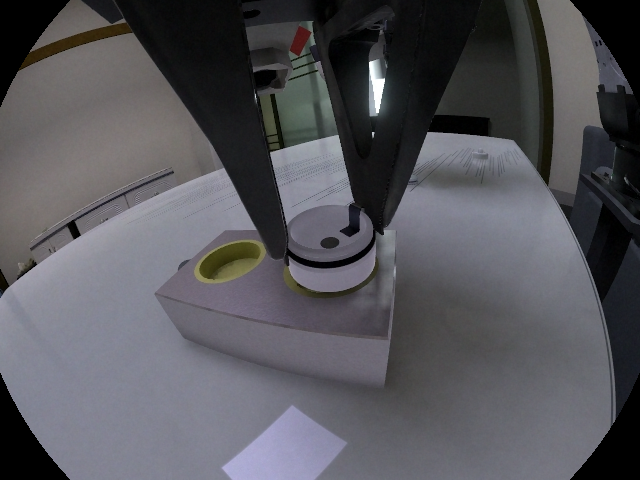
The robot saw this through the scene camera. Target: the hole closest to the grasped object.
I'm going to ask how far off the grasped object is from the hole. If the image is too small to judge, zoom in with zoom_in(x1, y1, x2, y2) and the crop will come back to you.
zoom_in(280, 160, 470, 350)
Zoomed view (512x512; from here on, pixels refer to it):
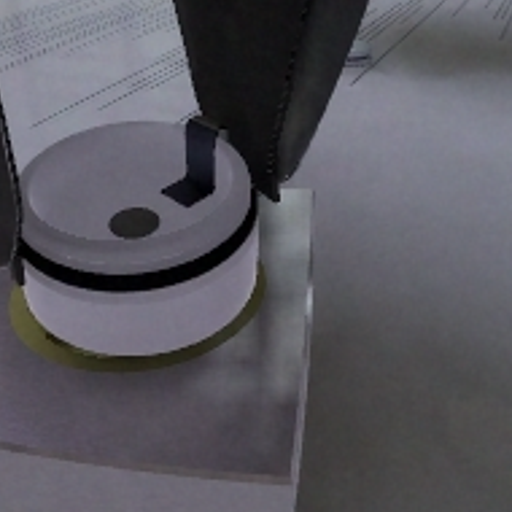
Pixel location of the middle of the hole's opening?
x=135, y=283
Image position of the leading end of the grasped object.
x=139, y=270
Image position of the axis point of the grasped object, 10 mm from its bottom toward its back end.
x=132, y=200
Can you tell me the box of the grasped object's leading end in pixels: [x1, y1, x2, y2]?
[25, 203, 255, 359]
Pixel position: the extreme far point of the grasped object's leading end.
x=129, y=204
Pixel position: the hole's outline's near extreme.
x=146, y=356
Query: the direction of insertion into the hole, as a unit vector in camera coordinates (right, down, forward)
[0.15, 0.87, 0.47]
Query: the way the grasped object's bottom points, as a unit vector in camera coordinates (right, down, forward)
[0.11, 0.80, 0.59]
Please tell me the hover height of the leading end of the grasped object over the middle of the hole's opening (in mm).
5
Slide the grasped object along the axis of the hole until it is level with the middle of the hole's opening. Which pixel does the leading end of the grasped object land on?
x=144, y=305
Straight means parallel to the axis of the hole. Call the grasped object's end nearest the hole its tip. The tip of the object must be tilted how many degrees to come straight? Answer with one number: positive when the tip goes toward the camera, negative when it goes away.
+8°
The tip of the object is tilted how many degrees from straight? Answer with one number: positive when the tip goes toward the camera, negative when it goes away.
-8°
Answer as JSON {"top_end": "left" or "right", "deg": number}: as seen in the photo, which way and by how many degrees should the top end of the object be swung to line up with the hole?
{"top_end": "left", "deg": 2}
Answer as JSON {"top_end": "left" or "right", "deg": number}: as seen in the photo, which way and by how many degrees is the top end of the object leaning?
{"top_end": "right", "deg": 2}
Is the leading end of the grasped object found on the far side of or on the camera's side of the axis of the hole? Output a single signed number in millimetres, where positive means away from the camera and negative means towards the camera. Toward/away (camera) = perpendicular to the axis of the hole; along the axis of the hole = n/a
-5
